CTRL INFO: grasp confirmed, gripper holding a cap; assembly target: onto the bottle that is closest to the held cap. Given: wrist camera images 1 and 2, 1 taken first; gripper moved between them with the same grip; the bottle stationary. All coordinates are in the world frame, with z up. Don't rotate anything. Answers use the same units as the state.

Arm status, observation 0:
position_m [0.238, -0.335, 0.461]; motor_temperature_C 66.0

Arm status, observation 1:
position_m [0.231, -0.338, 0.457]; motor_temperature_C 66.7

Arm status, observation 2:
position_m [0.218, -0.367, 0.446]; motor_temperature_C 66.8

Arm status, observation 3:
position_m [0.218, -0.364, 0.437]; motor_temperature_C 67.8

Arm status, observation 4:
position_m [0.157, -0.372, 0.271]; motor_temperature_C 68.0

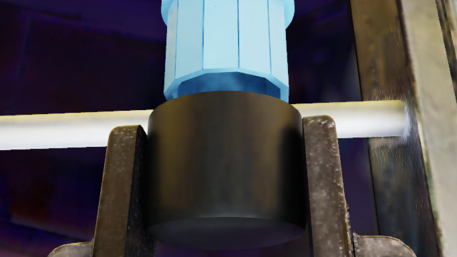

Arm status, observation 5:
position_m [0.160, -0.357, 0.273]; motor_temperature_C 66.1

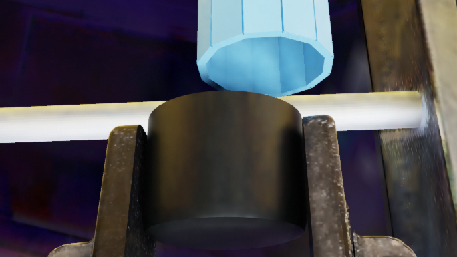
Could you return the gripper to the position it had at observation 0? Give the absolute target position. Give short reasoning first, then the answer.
Now at [0.160, -0.357, 0.273]
Move by [0.078, 0.022, 0.188]
x: 0.160 + 0.078 = 0.238
y: -0.357 + 0.022 = -0.335
z: 0.273 + 0.188 = 0.461
Final answer: [0.238, -0.335, 0.461]
